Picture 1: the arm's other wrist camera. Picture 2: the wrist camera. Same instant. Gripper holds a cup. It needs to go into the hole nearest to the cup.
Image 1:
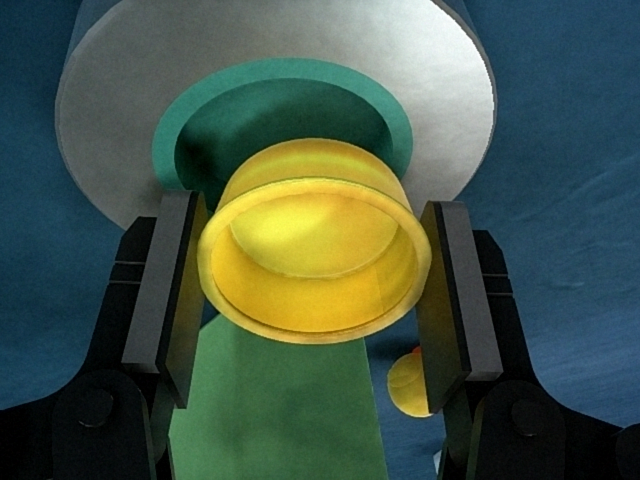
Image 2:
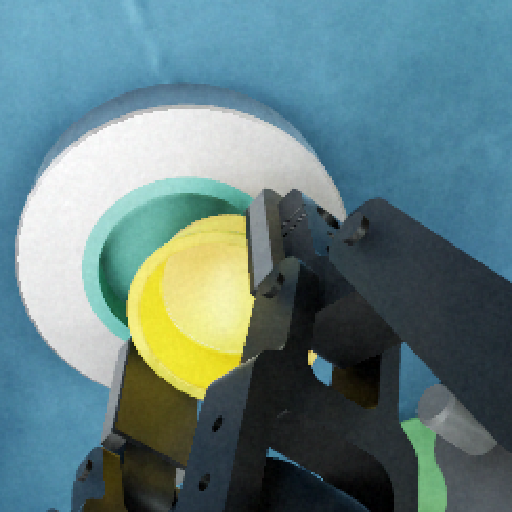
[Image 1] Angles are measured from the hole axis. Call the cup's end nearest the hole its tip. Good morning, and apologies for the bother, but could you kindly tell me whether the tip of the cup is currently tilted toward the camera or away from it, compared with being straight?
Away

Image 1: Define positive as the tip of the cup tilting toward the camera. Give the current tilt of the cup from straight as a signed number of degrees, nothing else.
-14

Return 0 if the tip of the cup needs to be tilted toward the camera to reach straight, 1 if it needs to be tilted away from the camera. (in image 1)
0

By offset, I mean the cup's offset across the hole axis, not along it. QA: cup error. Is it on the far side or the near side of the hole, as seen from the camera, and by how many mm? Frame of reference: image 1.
Far side, 11.5 mm

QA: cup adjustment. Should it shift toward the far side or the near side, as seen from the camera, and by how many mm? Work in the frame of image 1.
Near side, 11.5 mm

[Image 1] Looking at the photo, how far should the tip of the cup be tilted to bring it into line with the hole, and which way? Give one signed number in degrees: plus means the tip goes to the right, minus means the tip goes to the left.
-5°

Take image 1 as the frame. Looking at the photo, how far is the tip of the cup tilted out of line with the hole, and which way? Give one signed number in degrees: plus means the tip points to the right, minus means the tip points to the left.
5°

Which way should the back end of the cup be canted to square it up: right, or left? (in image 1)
It should be canted right.

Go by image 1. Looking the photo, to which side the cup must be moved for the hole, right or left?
Left
